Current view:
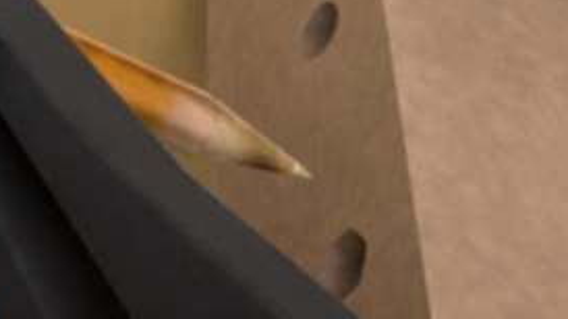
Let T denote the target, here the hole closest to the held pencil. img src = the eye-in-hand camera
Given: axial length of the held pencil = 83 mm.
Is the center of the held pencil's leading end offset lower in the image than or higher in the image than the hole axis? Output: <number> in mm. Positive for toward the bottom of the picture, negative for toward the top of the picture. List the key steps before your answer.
Leading end at (313, 178), hole at (342, 266)
Gap along the axis ≈ 9.8 mm
Pushed straight in, it lands at (385, 209)
Its miss has a component of 69.7 px toward the top of the picture
Scale that way ≈ 8.74 px/mm
Offset = 69.7 / 8.74 = 8.0 mm
So: -8.0
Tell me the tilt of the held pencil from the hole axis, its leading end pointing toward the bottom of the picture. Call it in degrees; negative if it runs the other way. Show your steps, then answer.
Leading end at (313, 178)
20 mm back along its center line: (161, 106)
If it were straight, that would be at (161, 111)
The difference has a component of 5.2 px toward the top of the picture
At about 9.12 px/mm, that's 5.2 / 9.12 = 0.6 mm
Its back end leans asin(0.6 / 20) = 2° that way, so its leading end points toward the bottom of the picture
So: 2
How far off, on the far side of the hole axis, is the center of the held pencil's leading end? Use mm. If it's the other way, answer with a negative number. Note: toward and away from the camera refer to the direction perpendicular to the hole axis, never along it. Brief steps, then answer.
Leading end at (313, 178), hole at (342, 266)
Gap along the axis ≈ 9.8 mm
Pushed straight in, it lands at (385, 209)
Its miss has a component of 19.9 px to the near side
Scale that way ≈ 4.66 px/mm
Offset = 19.9 / 4.66 = 4.3 mm
So: -4.3
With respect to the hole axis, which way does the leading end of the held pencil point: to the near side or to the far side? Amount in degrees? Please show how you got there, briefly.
Leading end at (313, 178)
20 mm back along its center line: (161, 106)
If it were straight, that would be at (161, 111)
The difference has a component of 2.2 px to the far side
At about 3.42 px/mm, that's 2.2 / 3.42 = 0.6 mm
Its back end leans asin(0.6 / 20) = 2° that way, so its leading end points to the near side
So: 2° to the near side
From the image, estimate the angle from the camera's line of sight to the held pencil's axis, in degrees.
64
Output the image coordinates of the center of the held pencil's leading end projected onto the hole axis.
(271, 236)
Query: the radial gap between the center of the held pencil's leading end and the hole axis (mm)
9.1
